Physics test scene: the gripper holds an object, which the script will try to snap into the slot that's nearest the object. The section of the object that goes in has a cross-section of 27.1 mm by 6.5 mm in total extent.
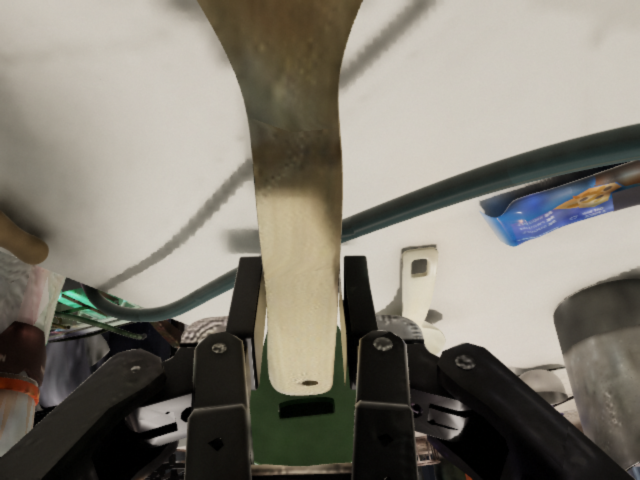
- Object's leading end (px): [302, 389]
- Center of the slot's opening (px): [306, 406]
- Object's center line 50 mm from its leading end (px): [300, 349]
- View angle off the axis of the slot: 10 degrees
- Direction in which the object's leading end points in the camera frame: [-0.01, 0.56, 0.83]
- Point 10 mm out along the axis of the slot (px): [306, 403]
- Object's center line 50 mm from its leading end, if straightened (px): [303, 363]
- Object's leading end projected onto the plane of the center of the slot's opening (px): [302, 402]
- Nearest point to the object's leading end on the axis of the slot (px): [307, 395]
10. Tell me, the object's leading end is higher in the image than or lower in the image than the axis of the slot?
Higher
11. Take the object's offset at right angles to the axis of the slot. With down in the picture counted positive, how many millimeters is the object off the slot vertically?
-2.4 mm
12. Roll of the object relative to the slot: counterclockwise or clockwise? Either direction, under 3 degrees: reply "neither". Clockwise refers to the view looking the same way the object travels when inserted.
Clockwise
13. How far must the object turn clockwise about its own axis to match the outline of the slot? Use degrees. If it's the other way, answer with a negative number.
-5
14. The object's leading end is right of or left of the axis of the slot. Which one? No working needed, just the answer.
Left
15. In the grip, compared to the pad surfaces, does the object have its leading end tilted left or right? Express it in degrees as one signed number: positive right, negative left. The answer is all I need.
0
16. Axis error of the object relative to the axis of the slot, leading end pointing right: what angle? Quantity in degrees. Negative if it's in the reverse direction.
1
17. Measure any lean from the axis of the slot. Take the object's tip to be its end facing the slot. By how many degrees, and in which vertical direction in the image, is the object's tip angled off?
7° down
